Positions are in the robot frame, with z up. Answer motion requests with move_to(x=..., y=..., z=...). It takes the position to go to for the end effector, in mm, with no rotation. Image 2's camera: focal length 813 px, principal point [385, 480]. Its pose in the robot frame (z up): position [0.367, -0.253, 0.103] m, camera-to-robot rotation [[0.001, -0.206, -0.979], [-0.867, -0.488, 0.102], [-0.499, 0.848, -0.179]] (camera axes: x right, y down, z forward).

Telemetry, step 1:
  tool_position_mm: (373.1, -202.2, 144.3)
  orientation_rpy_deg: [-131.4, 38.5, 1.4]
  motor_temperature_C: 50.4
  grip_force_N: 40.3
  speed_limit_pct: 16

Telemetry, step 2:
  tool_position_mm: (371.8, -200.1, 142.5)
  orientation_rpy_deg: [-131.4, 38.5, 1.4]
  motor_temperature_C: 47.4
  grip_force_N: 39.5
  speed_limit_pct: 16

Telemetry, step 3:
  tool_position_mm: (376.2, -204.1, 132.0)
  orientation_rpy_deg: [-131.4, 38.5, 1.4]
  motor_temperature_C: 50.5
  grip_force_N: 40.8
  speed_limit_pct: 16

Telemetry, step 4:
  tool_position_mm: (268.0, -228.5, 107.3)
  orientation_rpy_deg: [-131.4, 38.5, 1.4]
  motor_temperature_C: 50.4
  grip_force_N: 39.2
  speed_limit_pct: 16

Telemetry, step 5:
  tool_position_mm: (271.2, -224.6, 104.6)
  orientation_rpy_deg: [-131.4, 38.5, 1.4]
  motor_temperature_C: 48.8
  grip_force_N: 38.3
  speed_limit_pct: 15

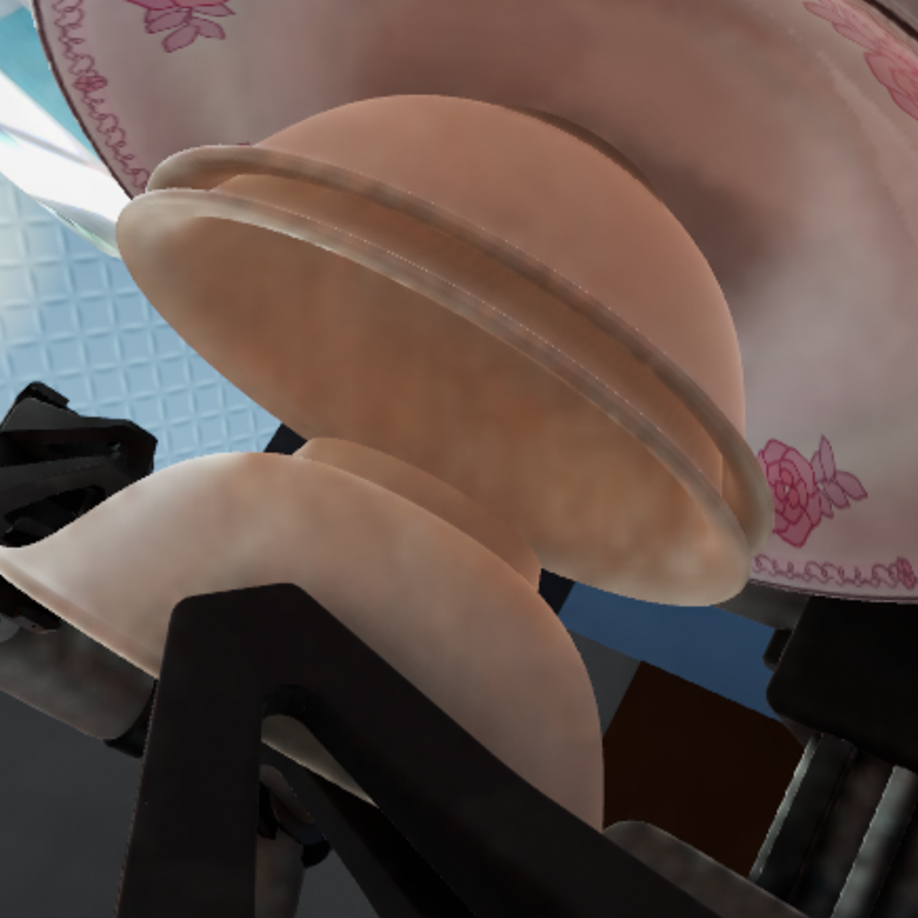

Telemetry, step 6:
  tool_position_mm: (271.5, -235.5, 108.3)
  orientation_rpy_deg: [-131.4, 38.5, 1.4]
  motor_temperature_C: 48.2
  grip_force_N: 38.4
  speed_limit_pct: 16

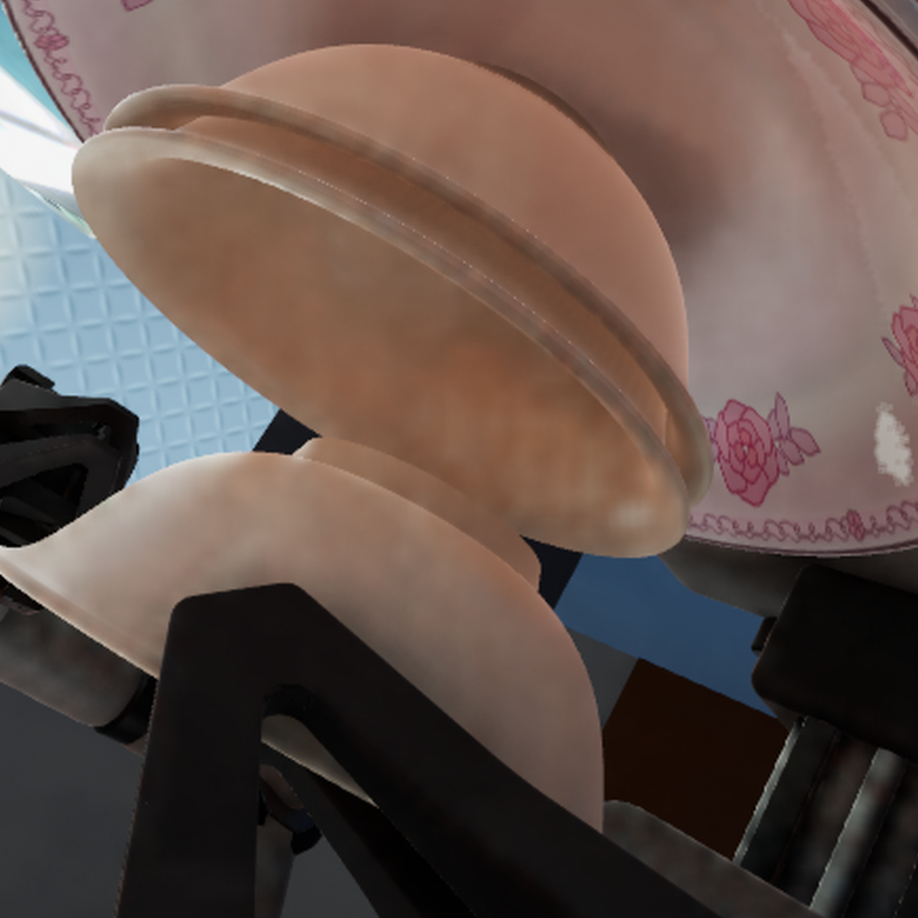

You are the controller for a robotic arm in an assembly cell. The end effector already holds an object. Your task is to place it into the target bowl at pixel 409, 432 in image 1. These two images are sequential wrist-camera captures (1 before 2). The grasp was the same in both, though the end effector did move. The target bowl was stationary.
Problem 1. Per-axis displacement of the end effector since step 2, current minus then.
(-100.3, -35.4, -34.2)

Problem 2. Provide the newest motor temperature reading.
48.2 C
